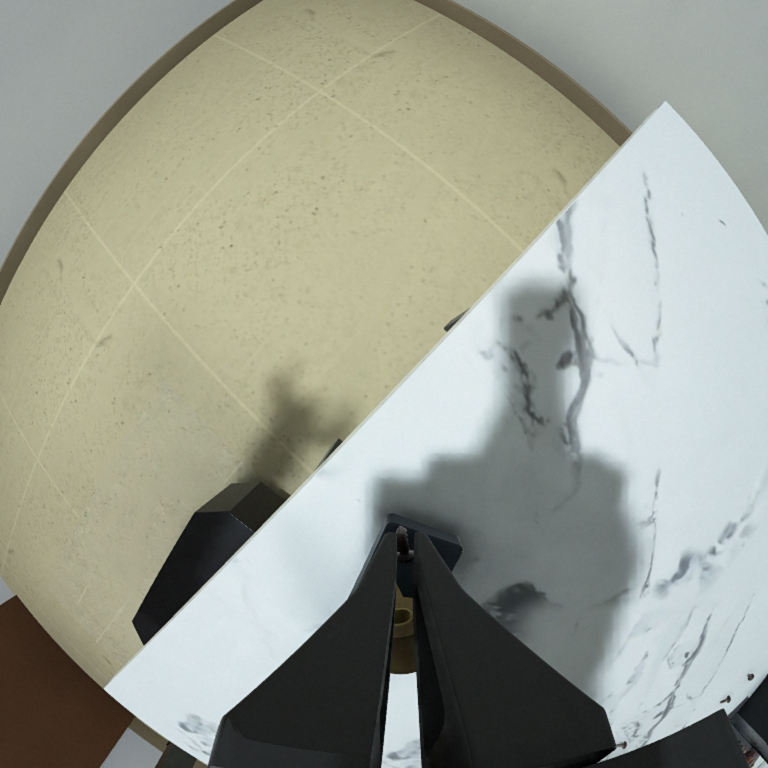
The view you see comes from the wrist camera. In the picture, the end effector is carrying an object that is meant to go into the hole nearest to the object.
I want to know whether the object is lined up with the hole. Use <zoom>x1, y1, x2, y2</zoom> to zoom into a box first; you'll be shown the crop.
<zoom>320, 480, 470, 630</zoom>
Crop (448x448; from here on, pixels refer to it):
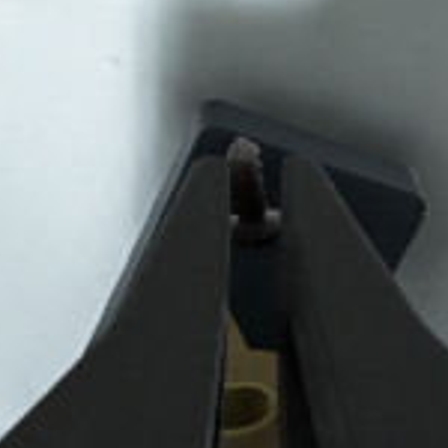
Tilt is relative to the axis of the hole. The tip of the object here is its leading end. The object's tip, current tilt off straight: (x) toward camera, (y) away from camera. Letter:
x
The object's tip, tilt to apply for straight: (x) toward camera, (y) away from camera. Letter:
y
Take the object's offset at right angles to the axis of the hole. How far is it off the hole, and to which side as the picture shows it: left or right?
4.6 mm to the right
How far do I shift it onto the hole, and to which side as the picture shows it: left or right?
4.6 mm to the left
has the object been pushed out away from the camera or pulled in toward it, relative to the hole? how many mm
pulled in toward the camera, 4.2 mm
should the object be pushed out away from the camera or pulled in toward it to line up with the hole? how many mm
pushed out away from the camera, 4.2 mm
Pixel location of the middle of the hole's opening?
x=234, y=406
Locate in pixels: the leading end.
x=256, y=242
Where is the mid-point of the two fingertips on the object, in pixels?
x=253, y=201
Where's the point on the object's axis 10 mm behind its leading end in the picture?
x=242, y=150
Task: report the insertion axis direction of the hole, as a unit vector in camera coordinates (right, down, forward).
[0.13, 0.99, 0.06]
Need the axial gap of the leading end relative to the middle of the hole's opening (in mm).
23.9
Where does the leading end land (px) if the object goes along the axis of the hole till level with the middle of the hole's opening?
x=280, y=423
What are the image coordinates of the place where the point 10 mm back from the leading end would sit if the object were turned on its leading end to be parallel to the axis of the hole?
x=244, y=154
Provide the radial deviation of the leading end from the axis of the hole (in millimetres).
6.2
